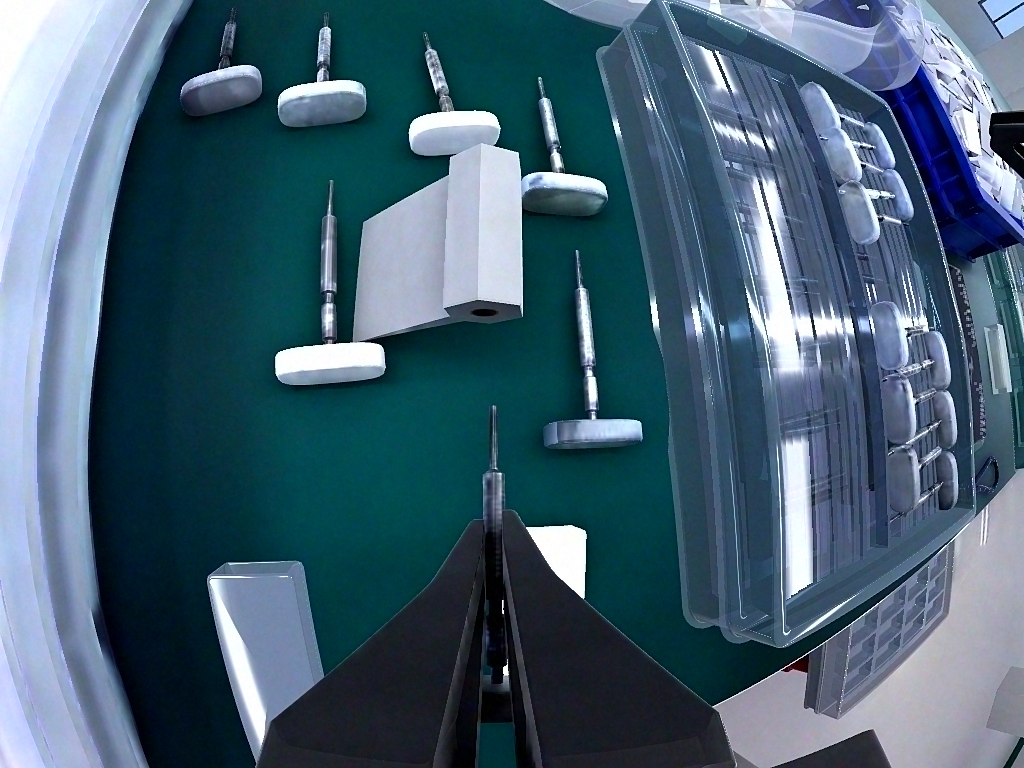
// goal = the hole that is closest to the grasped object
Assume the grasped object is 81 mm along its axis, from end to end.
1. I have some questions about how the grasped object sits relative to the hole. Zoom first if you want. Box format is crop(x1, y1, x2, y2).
crop(260, 280, 580, 600)
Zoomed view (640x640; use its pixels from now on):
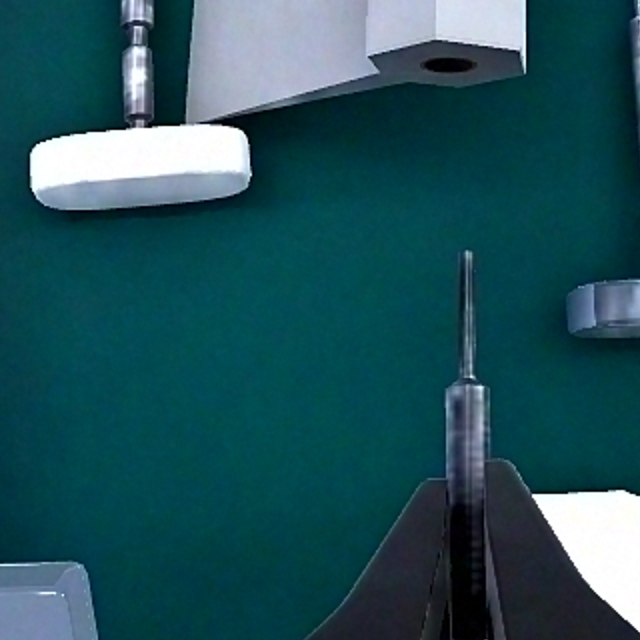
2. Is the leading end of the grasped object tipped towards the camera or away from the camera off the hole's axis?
Away
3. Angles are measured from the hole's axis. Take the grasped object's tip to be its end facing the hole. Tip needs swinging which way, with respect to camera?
Toward the camera.
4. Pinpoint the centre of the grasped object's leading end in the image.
(466, 251)
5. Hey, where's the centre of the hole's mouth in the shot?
(448, 65)
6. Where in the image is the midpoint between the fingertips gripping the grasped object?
(467, 506)
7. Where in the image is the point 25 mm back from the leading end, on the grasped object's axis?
(468, 434)
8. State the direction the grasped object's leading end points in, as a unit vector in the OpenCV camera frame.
[-0.02, -0.92, 0.39]
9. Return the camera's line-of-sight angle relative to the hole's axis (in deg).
74
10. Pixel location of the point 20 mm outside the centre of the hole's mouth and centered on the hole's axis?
(447, 210)
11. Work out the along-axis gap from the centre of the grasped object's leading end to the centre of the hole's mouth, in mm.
25
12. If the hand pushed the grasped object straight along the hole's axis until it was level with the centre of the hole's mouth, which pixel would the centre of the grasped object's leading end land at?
(466, 71)
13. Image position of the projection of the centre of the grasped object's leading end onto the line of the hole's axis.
(447, 249)
